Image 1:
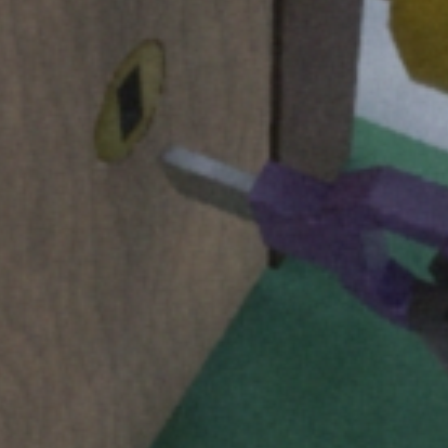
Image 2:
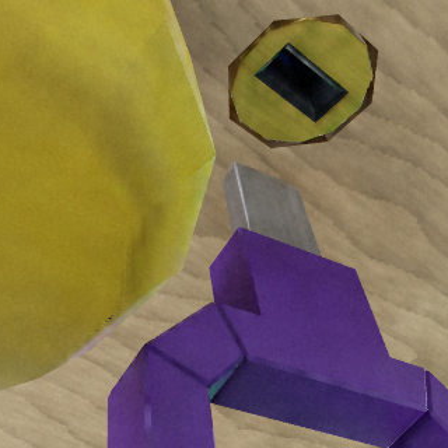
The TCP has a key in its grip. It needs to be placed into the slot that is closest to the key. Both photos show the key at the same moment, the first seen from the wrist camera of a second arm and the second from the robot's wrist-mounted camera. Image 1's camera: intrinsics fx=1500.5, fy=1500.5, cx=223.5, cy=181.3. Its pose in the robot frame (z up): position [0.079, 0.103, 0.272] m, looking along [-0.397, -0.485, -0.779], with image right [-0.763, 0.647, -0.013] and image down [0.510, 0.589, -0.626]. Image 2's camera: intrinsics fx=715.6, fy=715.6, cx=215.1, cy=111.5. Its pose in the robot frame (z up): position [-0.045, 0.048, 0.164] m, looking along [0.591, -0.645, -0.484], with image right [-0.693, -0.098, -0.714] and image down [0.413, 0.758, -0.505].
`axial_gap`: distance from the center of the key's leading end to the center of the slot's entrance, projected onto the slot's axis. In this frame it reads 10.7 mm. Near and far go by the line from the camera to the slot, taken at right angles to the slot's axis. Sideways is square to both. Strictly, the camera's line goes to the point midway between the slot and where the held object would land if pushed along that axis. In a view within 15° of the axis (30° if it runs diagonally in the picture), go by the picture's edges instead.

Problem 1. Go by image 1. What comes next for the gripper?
Tilt the key's rear end 3° toward the bottom of the picture and 3° away from the viewer, pivoting on its leading end. Twist it 15° clockwise, as seen from its rear end. Shift the key 6 mm toward the top of the picture and 7 mm away from the viewer. Then guide it straight in.
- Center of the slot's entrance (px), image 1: (130, 103)
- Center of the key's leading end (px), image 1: (164, 165)
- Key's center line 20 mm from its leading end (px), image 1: (297, 215)
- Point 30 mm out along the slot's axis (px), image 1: (322, 184)
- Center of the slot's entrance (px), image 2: (301, 84)
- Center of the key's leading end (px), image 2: (257, 175)
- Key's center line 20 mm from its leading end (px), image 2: (293, 304)
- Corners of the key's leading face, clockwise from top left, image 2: (232, 155), (292, 179), (282, 194), (222, 170)
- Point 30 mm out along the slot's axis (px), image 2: (388, 258)
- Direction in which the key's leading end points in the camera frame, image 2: [-0.12, -0.53, 0.84]
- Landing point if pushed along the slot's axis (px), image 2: (239, 122)
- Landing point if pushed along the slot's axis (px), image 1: (95, 135)
